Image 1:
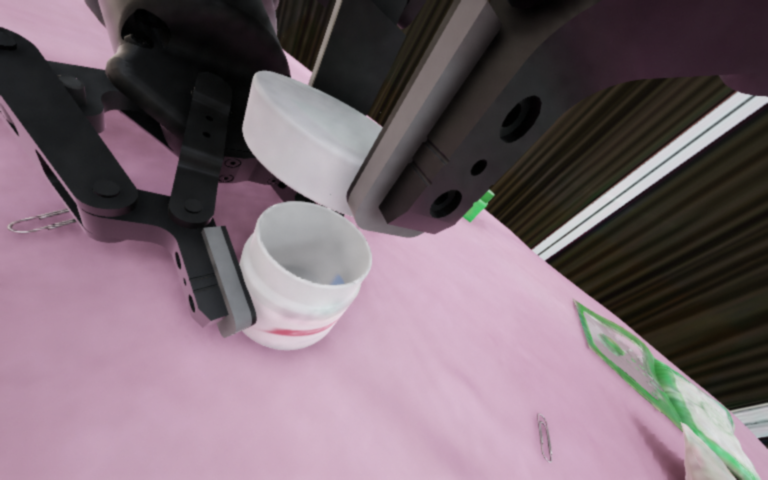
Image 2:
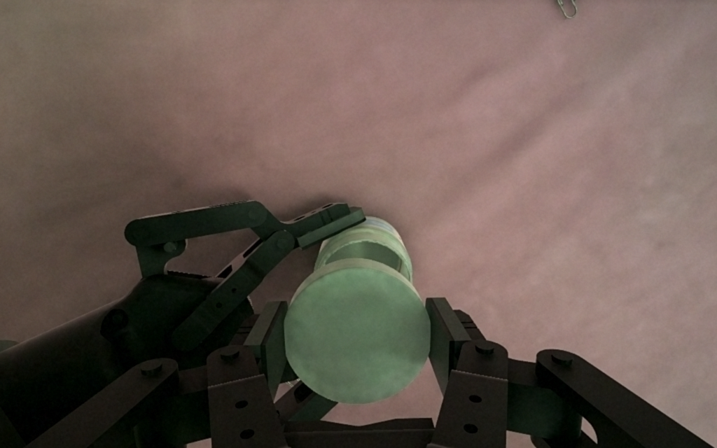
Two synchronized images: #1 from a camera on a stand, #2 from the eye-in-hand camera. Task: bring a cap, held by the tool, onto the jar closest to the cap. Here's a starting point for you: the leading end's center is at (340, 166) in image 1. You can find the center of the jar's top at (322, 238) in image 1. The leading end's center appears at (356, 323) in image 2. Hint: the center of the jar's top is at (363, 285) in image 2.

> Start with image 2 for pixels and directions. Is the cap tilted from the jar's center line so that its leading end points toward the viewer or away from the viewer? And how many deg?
away, 1 degree
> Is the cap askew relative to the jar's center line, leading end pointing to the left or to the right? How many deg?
0 degrees
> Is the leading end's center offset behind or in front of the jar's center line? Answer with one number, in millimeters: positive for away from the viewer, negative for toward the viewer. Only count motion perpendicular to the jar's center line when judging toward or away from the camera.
4
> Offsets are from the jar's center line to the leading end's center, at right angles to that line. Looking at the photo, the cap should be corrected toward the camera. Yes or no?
Yes
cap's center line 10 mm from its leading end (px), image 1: (353, 138)
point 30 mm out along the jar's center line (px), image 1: (354, 174)
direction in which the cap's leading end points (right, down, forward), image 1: [-0.51, 0.69, 0.52]
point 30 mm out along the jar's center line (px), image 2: (364, 314)
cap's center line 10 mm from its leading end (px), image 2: (356, 335)
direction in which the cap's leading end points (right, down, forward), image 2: [0.00, -0.21, 0.98]
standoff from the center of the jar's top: 29 mm
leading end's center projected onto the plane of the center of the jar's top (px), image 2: (356, 294)
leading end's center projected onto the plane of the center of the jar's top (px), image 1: (310, 230)
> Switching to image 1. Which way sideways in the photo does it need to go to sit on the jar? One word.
right
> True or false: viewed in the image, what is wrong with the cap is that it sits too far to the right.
False
